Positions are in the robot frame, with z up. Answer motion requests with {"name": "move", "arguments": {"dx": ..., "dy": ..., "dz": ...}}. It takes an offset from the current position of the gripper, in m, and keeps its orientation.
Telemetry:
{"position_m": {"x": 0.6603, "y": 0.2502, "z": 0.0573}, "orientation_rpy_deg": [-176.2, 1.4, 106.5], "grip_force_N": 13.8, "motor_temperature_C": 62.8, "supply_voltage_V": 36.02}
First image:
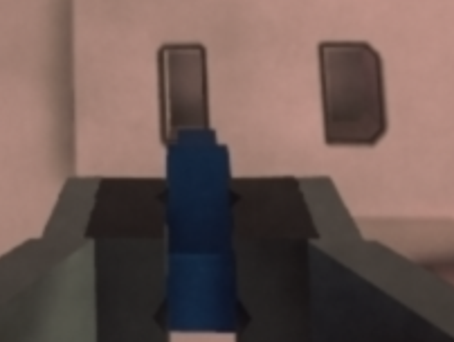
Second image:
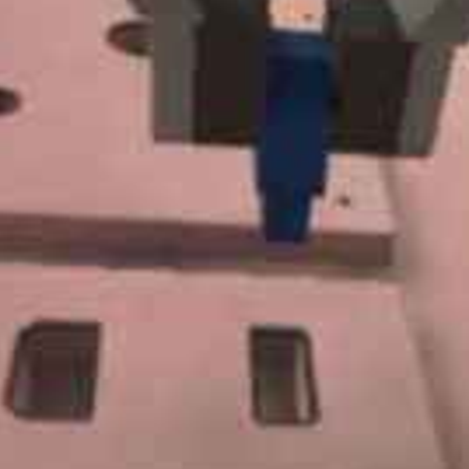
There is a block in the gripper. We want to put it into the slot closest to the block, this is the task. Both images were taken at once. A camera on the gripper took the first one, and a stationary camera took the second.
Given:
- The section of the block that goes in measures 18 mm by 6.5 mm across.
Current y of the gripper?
0.2502 m
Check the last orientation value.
[-176.2, 1.4, 106.5]
